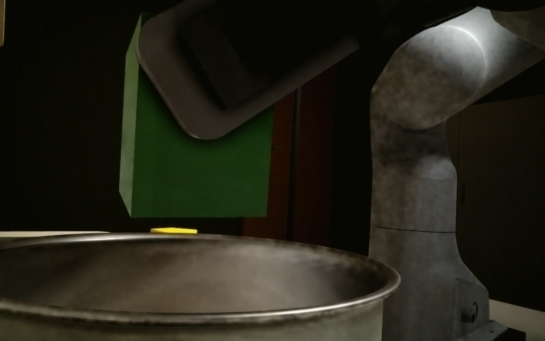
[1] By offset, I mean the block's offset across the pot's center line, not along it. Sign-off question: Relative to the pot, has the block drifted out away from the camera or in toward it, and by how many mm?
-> In toward the camera, 28.7 mm
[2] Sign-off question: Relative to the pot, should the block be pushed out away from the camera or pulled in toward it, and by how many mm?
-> Out away from the camera, 28.7 mm
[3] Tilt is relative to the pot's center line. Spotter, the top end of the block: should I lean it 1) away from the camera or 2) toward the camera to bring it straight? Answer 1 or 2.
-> 1
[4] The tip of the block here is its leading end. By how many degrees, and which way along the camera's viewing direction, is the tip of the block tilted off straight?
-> 6.4° away from the camera
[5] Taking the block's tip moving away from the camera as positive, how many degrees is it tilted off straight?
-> 6.4°
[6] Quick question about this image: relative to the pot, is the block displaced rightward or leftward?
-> It's displaced leftward.
